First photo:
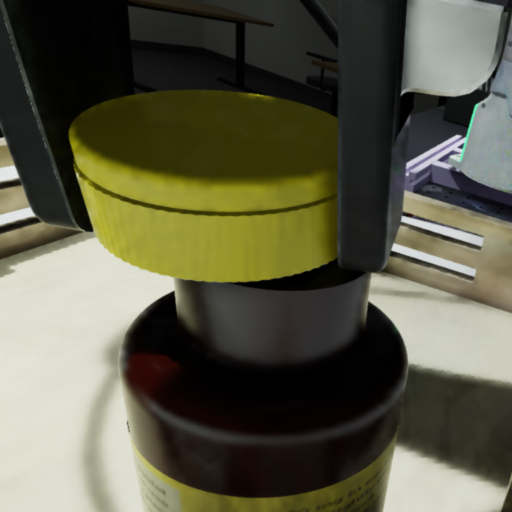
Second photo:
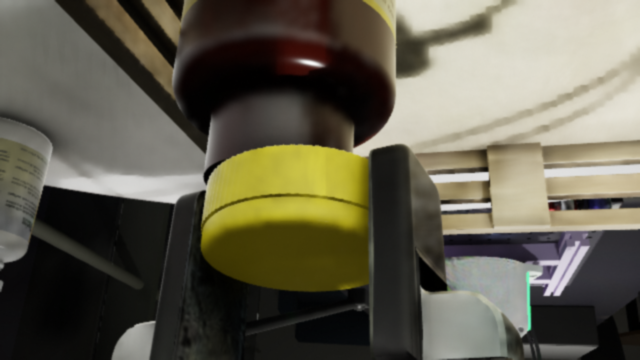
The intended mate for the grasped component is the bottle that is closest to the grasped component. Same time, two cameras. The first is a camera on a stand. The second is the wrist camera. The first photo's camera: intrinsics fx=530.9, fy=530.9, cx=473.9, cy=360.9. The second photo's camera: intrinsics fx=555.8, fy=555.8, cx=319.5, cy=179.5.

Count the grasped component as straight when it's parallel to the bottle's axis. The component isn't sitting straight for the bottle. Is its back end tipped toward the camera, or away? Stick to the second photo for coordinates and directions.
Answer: Toward
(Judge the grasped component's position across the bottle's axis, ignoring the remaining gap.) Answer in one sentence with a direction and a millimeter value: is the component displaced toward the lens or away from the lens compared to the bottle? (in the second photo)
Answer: It is displaced 3 mm toward the lens.
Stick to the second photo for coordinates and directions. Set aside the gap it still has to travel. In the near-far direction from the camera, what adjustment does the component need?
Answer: Move it farther from the camera.
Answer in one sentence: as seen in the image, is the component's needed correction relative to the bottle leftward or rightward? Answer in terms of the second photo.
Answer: Its needed correction is leftward.
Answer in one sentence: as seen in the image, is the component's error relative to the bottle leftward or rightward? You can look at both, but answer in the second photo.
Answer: Its error is rightward.
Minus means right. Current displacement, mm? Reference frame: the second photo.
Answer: -6 mm
